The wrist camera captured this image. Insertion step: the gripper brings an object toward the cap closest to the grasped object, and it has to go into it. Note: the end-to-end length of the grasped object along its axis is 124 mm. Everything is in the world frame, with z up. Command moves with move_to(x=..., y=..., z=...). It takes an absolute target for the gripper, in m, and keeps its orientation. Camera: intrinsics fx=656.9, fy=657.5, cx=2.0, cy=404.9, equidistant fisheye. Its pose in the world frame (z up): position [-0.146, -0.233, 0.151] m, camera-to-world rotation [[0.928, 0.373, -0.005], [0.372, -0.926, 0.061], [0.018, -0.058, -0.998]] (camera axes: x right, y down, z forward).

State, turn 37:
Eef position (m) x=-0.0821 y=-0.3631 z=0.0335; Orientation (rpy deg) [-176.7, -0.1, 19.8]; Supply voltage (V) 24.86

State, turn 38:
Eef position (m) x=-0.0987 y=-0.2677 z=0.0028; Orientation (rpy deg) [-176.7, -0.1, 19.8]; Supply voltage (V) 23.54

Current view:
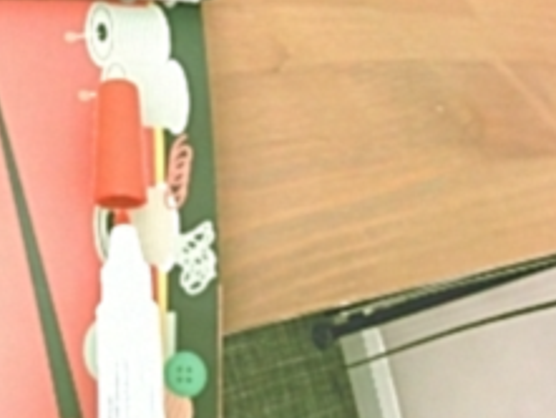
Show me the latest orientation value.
[-176.7, -0.1, 19.8]

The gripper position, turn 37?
x=-0.0821 y=-0.3631 z=0.0335
